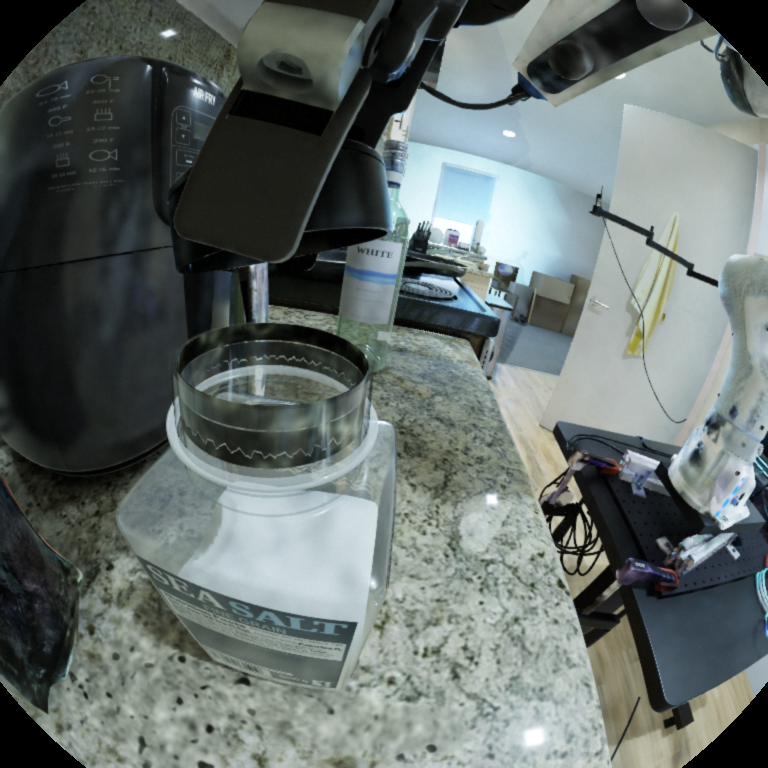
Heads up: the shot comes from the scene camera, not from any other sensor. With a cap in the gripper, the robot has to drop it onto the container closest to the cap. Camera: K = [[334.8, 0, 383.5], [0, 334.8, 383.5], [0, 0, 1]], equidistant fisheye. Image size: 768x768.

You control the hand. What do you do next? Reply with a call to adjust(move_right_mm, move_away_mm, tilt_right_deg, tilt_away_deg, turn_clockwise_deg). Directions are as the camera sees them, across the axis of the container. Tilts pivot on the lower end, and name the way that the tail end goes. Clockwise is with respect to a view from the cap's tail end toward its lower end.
adjust(-1.3, -12.6, 14, -13, 0)
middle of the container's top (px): [272, 353]
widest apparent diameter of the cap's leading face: 221 px
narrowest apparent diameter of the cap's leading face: 25 px
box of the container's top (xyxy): [171, 321, 374, 410]
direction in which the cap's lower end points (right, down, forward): [0.13, 0.94, 0.33]
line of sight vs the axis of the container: 66 deg
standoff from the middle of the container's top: 23.0 mm
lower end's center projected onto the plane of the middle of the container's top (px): [278, 335]
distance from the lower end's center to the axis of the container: 12.6 mm
